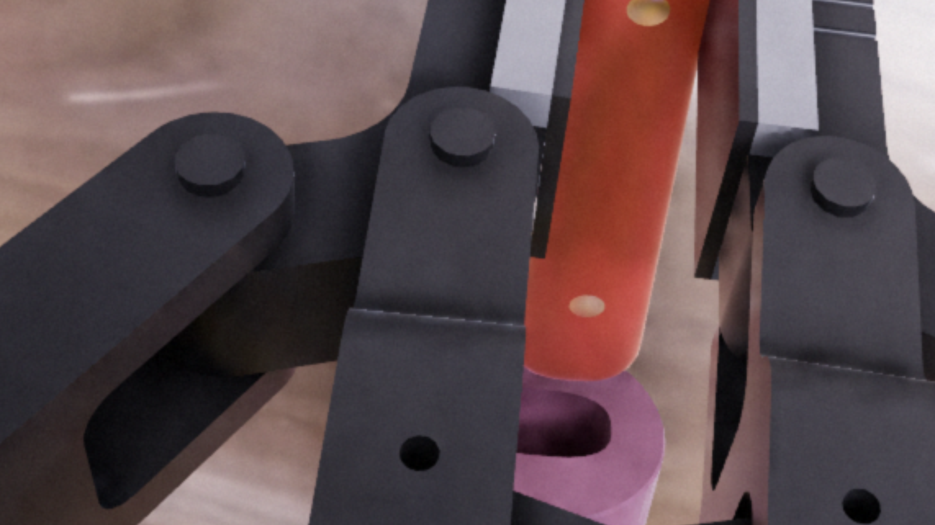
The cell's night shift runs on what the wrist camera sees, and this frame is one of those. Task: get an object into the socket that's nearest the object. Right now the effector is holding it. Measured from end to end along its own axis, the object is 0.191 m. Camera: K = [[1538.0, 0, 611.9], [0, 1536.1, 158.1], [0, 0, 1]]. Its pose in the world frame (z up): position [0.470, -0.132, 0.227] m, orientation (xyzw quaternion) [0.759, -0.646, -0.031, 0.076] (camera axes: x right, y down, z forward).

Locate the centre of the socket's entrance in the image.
[541, 421]

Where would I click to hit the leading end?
[568, 362]

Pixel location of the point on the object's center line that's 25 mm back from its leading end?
[594, 242]

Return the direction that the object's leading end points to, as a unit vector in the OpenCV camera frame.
[-0.14, 0.68, 0.72]

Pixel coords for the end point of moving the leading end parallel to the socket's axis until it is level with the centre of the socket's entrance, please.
[561, 397]

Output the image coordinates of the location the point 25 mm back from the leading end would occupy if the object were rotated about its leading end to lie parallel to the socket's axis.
[599, 216]

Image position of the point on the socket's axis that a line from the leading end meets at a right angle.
[548, 387]

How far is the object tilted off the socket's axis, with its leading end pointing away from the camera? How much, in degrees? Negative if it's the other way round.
11

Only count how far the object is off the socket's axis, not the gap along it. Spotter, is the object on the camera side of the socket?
No

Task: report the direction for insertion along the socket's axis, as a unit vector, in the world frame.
[-0.89, 0.00, -0.45]

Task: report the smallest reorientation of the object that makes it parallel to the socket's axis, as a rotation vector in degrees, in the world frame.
[0, 11, -1]

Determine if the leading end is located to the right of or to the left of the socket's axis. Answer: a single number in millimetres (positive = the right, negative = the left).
2.0

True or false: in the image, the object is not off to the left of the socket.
True

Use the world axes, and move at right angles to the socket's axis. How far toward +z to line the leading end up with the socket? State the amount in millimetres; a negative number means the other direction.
4.6

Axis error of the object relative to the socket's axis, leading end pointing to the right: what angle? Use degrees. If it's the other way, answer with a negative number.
0
